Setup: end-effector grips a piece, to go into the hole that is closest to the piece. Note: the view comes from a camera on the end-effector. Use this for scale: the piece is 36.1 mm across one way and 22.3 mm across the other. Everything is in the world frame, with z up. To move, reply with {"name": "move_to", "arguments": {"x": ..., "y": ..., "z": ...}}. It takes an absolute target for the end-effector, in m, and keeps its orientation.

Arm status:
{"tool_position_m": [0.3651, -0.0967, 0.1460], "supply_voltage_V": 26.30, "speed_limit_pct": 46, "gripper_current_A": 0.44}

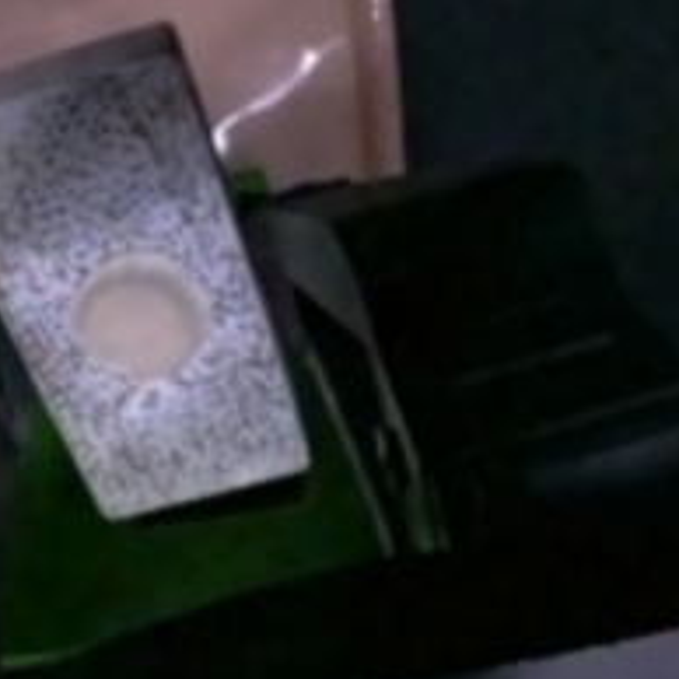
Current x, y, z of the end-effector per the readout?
[0.3651, -0.0967, 0.1460]
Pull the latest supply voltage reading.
26.30 V
